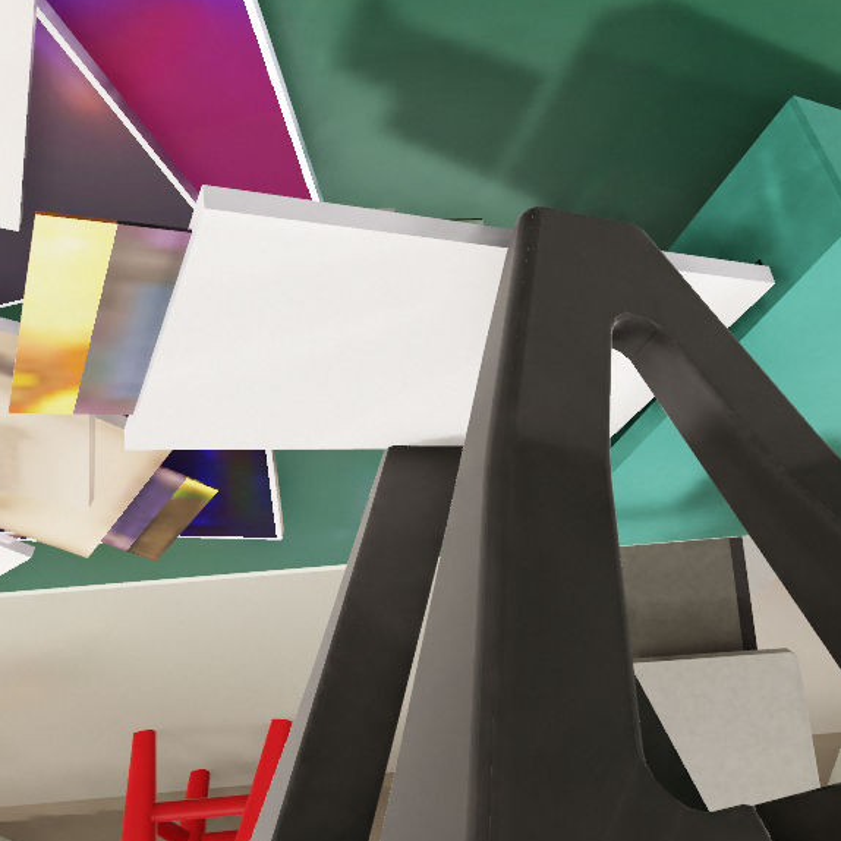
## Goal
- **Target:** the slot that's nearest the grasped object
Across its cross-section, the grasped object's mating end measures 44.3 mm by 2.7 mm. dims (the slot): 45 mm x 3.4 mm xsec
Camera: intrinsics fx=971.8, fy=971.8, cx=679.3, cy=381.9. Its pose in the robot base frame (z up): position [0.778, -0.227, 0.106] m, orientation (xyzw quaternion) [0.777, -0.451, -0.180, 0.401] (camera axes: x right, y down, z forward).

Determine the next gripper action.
Turn the grasped object 4° counterclockwise, as seen from its tail end. Move the grasped object 3.0 mm to the far side. Then guide it straight in.
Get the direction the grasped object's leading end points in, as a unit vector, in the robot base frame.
[0.01, -0.96, -0.28]
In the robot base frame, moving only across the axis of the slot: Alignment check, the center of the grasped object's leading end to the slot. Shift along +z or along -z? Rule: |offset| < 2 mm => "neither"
neither
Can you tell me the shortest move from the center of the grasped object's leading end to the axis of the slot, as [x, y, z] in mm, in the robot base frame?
[-2.7, 0.4, -1.4]
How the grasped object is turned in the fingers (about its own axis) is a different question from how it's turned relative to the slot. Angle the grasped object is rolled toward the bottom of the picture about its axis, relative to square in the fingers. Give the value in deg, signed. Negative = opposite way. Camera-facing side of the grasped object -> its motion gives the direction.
0
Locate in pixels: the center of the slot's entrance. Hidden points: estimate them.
[671, 369]
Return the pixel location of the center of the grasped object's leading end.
[675, 366]
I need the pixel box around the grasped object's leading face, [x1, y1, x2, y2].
[597, 268, 774, 445]
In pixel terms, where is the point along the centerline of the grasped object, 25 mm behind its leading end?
[511, 357]
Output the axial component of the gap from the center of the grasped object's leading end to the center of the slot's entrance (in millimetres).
1.5
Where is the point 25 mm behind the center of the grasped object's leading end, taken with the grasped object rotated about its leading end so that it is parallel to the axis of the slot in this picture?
[512, 357]
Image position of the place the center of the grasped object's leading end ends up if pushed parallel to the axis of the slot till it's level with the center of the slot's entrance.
[684, 367]
